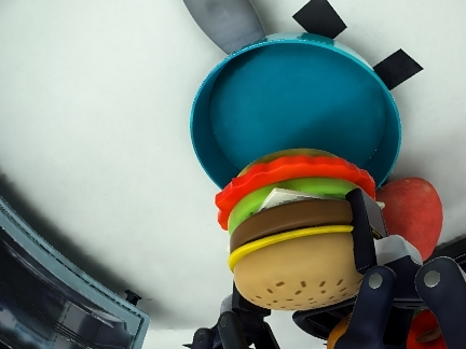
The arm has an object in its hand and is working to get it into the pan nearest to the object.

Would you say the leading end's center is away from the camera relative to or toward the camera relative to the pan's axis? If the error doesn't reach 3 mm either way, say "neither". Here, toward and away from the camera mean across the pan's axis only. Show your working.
Leading end at [292, 183], pan at [292, 146]
Gap along the axis ≈ 11.3 mm
Pushed straight in, it lands at [294, 169]
Its miss has a component of 22.7 px away from the camera
Scale that way ≈ 1.45 px/mm
Offset = 22.7 / 1.45 = 15.7 mm
Final answer: away

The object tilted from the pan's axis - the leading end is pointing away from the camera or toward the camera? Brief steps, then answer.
If it were straight, the object would be seen about 43° from end-on
It's seen about 56° from end-on
Its tail end leans 56 - 43 = 13° away from the camera, so its leading end points toward the camera
Final answer: toward

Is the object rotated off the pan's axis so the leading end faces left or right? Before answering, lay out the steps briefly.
Leading end at [292, 183]
50 mm back along its center line: [308, 273]
If it were straight, that would be at [283, 264]
The difference has a component of 27.5 px right
At about 2.34 px/mm, that's 27.5 / 2.34 = 11.8 mm
Its tail end leans asin(11.8 / 50) = 14° that way, so its leading end points left
Final answer: left
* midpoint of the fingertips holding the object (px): [302, 218]
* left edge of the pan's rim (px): [192, 134]
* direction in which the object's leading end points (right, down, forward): [-0.15, -0.75, 0.65]
